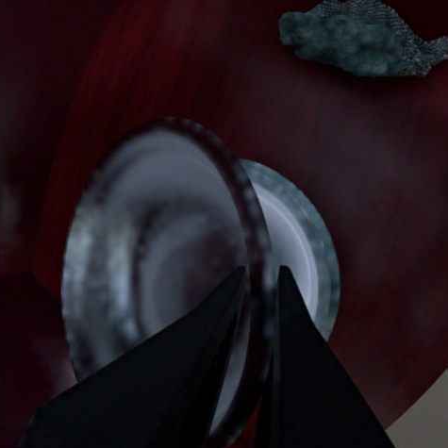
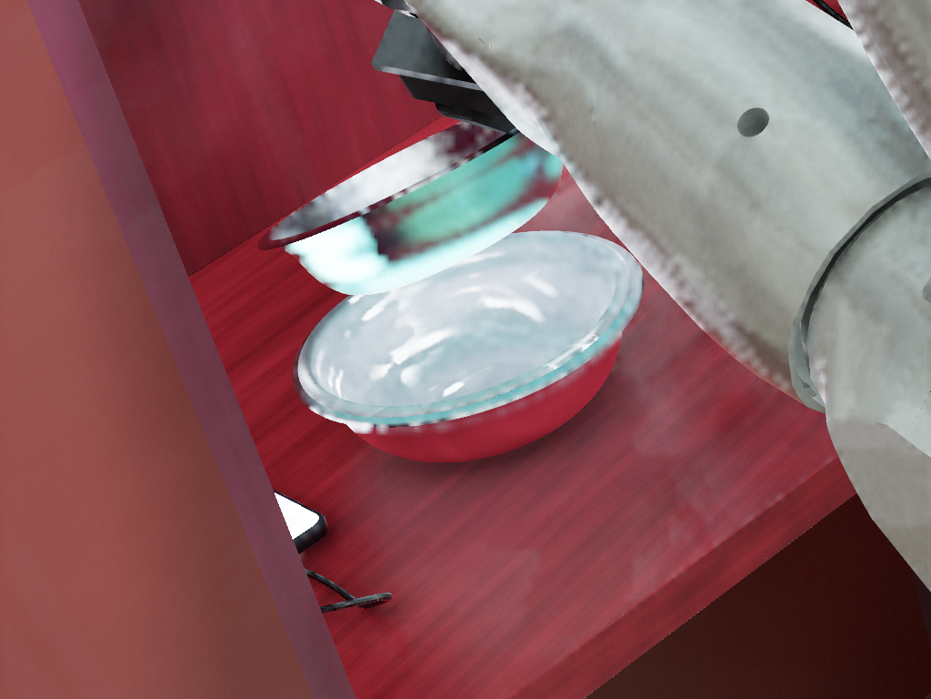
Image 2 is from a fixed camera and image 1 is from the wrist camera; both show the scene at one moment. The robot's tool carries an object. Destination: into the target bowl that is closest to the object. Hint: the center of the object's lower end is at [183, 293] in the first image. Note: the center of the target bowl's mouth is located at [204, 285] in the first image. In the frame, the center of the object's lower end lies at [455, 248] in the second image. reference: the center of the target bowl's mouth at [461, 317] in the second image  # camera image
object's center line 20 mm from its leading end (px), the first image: [157, 293]
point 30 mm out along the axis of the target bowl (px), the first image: [181, 294]
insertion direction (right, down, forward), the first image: [0.45, -0.15, 0.88]
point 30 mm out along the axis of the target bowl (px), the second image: [444, 266]
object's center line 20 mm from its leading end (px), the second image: [437, 213]
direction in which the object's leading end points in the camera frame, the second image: [0.44, 0.87, 0.19]
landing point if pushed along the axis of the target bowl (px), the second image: [476, 312]
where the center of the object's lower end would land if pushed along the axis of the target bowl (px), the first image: [212, 281]
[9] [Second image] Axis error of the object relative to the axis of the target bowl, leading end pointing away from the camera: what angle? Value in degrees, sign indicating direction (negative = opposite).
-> -16
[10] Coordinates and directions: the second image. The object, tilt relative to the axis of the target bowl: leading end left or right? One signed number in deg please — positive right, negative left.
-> 8
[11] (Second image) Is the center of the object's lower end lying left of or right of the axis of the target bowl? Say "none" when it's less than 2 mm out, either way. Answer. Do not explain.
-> right
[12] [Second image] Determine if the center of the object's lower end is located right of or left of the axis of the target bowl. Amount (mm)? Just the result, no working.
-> 8 mm right
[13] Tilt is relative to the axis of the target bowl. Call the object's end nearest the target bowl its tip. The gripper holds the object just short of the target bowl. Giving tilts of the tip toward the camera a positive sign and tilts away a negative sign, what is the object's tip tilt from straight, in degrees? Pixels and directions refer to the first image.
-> +10°
